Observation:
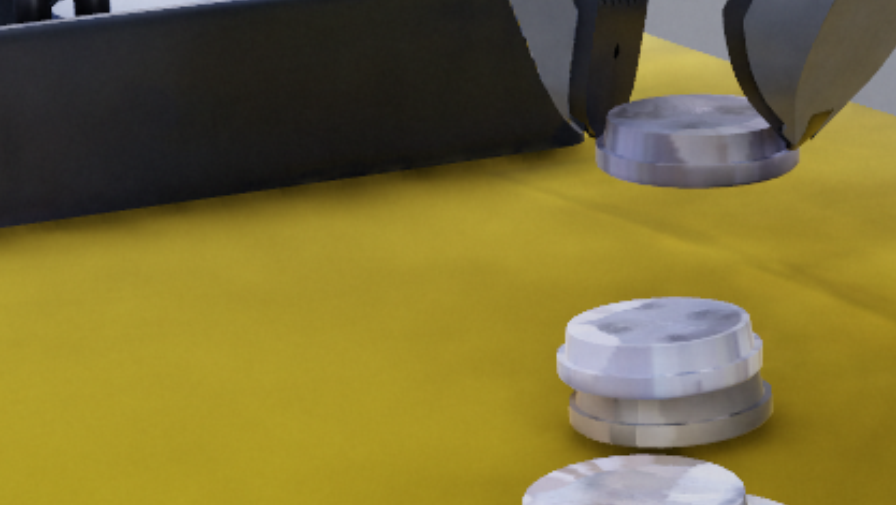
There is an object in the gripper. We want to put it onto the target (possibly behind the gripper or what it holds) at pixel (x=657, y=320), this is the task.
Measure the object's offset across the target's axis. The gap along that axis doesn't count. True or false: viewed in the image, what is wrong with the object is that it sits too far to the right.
True
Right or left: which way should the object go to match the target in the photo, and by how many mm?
Left, 5.9 mm
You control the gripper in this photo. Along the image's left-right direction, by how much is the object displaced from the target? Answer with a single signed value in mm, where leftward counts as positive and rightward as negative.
-5.9 mm
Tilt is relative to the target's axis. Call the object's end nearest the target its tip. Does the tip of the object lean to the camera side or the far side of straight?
It leans to the far side, by 2°.
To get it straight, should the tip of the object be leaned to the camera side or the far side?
Lean it 2° to the camera side.
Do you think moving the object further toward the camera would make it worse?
No
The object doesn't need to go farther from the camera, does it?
No, it doesn't.
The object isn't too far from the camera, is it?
Yes, it is.
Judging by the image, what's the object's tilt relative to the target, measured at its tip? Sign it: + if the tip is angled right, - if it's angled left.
-3°
